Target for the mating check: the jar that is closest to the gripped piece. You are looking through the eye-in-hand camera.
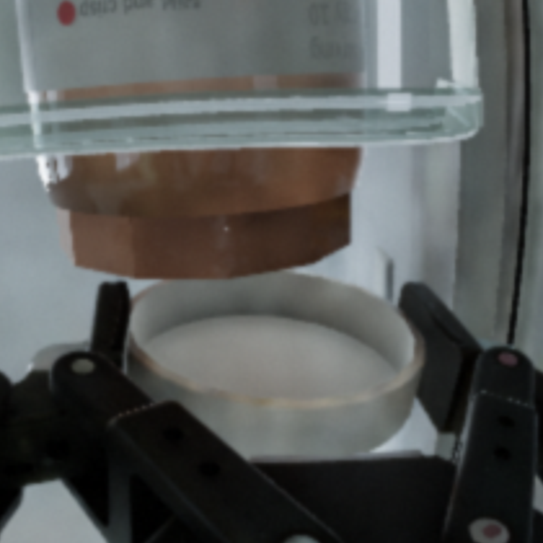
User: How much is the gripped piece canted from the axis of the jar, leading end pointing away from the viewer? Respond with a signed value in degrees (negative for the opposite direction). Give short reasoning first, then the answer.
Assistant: Leading end at (273, 321)
10 mm back along its center line: (269, 358)
If it were straight, that would be at (273, 359)
The difference has a component of 1.2 px away from the viewer
At about 1.76 px/mm, that's 1.2 / 1.76 = 0.7 mm
Its back end leans asin(0.7 / 10) = 4° that way, so its leading end points toward the viewer
=> -4

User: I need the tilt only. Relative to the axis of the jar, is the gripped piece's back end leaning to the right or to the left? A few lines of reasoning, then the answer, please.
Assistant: Leading end at (273, 321)
10 mm back along its center line: (269, 358)
If it were straight, that would be at (273, 359)
The difference has a component of 3.8 px to the left
At about 4.06 px/mm, that's 3.8 / 4.06 = 0.9 mm
Its back end leans asin(0.9 / 10) = 5° that way, so its leading end points to the right
=> left

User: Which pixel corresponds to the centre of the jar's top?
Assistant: (205, 234)

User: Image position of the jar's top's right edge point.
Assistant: (349, 230)

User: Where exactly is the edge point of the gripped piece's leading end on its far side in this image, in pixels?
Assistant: (266, 266)

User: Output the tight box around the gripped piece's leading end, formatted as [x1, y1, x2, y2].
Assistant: [118, 265, 426, 407]

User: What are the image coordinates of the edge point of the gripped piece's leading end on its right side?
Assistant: (421, 329)

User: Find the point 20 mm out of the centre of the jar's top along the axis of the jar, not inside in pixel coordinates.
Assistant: (210, 315)

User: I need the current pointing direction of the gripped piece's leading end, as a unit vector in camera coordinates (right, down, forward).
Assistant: [0.00, -0.91, -0.41]

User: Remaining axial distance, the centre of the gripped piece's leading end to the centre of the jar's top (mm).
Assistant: 21.5 mm

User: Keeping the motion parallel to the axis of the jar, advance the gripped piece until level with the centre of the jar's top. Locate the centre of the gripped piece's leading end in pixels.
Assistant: (271, 234)

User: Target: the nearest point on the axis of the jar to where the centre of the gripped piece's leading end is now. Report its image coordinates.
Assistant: (210, 321)
